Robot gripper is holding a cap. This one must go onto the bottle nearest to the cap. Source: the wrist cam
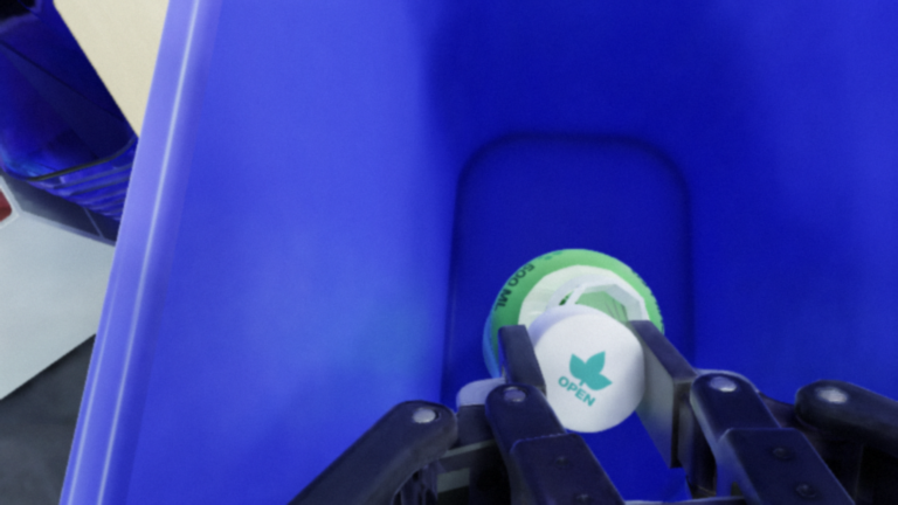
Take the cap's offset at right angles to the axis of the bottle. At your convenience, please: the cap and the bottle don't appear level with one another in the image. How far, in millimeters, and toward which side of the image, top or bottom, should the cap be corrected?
Toward the top, 10.9 mm
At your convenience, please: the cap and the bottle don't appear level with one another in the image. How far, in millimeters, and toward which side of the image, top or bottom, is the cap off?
Toward the bottom, 10.9 mm
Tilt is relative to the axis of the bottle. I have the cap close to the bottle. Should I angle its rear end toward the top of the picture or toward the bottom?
Top
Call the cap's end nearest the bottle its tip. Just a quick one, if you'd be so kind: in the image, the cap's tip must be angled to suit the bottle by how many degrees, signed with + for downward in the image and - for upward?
+12°
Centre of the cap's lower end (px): (572, 357)
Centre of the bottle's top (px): (606, 319)
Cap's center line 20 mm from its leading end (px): (587, 372)
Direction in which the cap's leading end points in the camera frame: [0.01, -0.02, 1.00]
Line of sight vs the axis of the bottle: 13 deg
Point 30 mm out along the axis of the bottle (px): (633, 309)
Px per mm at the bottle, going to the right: 3.5
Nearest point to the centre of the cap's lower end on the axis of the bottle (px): (610, 318)
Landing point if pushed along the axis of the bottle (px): (569, 357)
